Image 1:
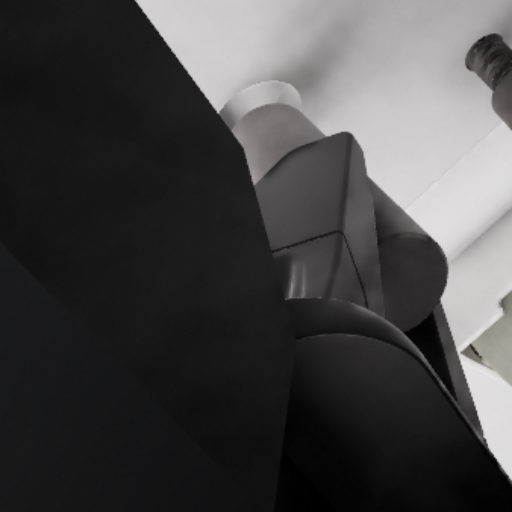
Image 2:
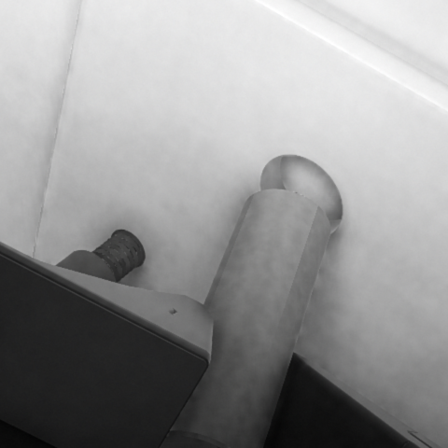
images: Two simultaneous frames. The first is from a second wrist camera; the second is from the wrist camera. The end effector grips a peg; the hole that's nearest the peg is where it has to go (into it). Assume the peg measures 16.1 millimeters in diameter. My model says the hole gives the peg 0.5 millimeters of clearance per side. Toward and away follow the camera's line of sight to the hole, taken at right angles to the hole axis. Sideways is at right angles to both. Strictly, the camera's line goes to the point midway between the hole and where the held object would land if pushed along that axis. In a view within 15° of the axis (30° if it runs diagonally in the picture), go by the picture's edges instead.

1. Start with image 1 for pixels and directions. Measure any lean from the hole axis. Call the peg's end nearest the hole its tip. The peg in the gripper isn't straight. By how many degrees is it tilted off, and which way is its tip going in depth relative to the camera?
20.0°, tip away from the camera
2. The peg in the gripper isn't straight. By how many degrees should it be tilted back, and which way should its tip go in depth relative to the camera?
20.0°, tip toward the camera
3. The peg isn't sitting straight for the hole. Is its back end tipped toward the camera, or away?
Toward
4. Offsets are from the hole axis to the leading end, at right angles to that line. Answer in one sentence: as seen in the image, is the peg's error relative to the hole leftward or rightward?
Its error is leftward.
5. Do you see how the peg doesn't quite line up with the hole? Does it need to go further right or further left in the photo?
It needs to go further right.
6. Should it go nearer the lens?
No
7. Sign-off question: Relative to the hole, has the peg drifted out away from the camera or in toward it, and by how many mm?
In toward the camera, 1 mm
